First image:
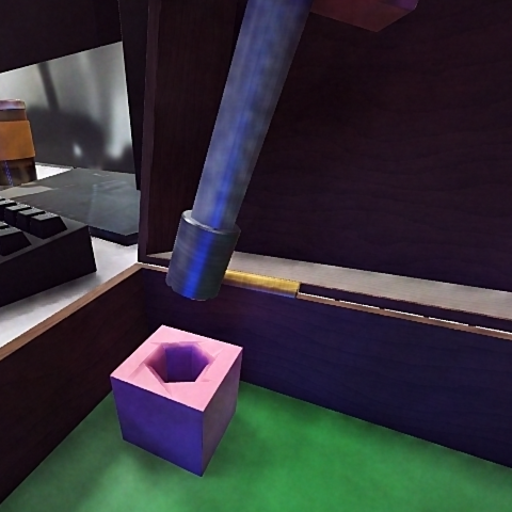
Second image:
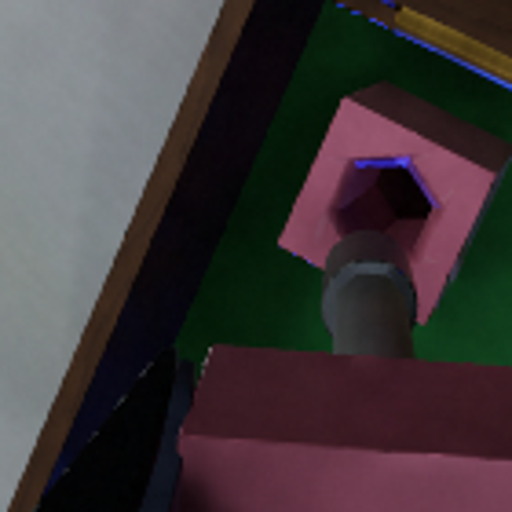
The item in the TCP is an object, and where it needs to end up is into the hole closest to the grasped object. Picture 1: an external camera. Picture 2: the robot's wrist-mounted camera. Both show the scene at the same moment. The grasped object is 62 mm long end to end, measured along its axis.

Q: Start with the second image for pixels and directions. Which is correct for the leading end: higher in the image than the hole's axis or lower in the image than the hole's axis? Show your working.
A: Leading end at (367, 272), hole at (383, 211)
Gap along the axis ≈ 22.7 mm
Pushed straight in, it lands at (405, 231)
Its miss has a component of 18.6 px toward the bottom of the picture
Scale that way ≈ 6.57 px/mm
Offset = 18.6 / 6.57 = 2.8 mm
=> lower

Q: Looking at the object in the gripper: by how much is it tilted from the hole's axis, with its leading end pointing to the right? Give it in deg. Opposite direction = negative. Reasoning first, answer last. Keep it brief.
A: Leading end at (367, 272)
50 mm back along its center line: (378, 451)
If it were straight, that would be at (214, 438)
The difference has a component of 157.6 px to the right
At about 11.54 px/mm, that's 157.6 / 11.54 = 13.7 mm
Its rear end leans asin(13.7 / 50) = 16° that way, so its leading end points to the left
=> -16

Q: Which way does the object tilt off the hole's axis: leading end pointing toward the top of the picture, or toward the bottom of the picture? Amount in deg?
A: 0°

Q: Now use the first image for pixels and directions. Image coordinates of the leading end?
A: (191, 286)

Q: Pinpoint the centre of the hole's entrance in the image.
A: (179, 360)

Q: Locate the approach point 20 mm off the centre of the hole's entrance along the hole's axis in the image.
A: (176, 291)

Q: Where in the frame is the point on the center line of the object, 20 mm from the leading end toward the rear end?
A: (222, 186)

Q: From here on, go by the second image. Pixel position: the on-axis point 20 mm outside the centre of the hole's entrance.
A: (347, 244)

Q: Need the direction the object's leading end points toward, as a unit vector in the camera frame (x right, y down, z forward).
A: [-0.02, -0.03, 1.00]

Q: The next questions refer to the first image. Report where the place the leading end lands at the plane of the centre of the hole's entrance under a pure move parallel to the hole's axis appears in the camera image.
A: (191, 368)
